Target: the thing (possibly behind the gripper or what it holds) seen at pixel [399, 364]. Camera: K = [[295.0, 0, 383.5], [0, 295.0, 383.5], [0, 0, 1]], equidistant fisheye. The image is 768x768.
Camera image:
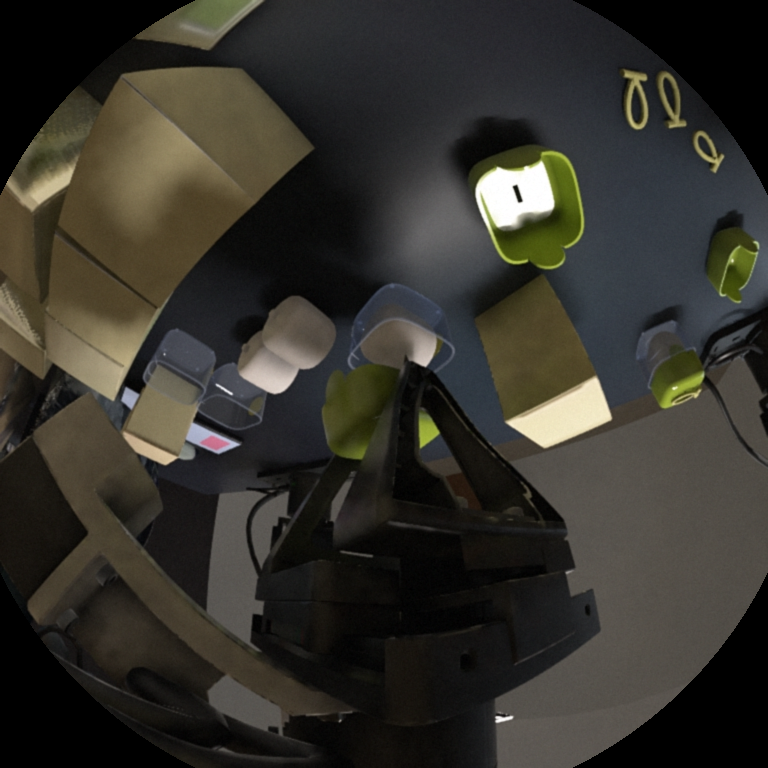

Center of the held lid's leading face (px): [375, 384]
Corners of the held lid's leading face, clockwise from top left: [336, 366], [417, 389], [407, 399], [327, 379]
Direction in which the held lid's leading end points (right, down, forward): [-0.20, -0.77, 0.60]
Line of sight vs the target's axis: 52 degrees
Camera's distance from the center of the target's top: 14.8 cm
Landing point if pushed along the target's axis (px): [376, 360]
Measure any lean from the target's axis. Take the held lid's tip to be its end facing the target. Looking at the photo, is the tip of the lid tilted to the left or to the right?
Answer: To the left.
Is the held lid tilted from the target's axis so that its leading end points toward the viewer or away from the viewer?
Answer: Away
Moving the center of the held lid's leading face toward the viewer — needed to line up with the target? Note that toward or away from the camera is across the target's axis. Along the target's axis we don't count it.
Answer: No
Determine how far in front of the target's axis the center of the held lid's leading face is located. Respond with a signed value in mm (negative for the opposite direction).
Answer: 3.3
